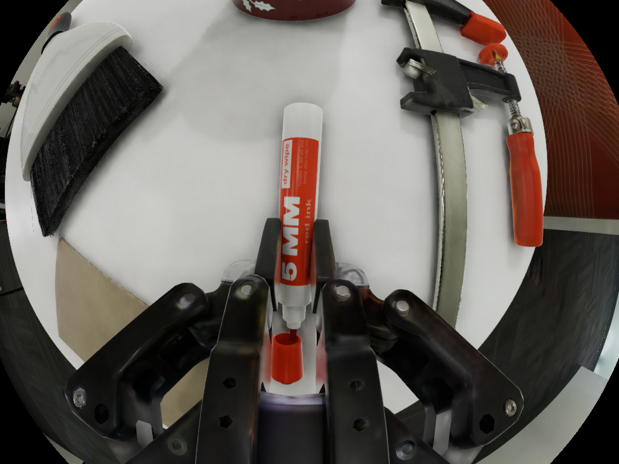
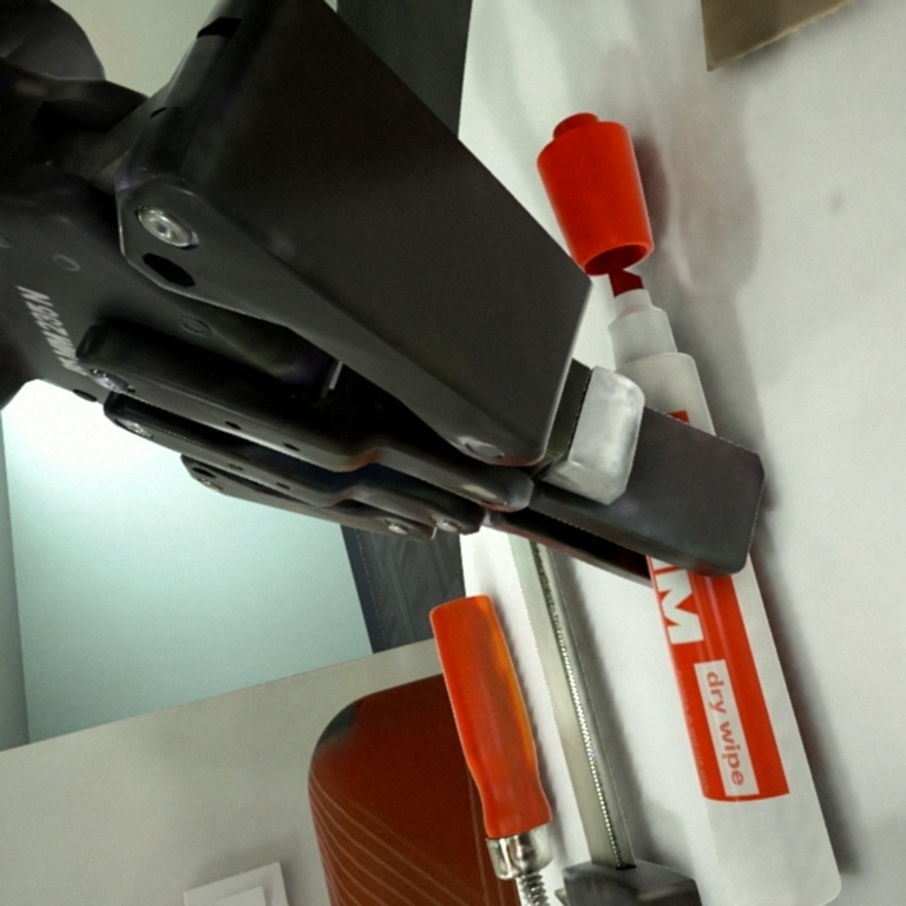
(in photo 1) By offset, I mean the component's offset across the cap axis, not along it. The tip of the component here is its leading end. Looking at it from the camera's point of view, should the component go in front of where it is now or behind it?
front
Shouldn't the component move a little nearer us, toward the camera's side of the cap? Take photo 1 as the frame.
Yes
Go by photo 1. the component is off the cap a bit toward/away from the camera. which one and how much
away, 2 mm
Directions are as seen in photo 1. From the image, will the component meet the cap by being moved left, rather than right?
Yes
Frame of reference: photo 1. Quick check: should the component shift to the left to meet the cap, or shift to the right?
It should shift to the left.
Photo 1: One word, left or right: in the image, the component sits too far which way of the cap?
right
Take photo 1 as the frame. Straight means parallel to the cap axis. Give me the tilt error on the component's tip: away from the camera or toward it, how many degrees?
Away from the camera, 2°
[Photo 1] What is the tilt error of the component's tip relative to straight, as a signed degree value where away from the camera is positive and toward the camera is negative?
+2°
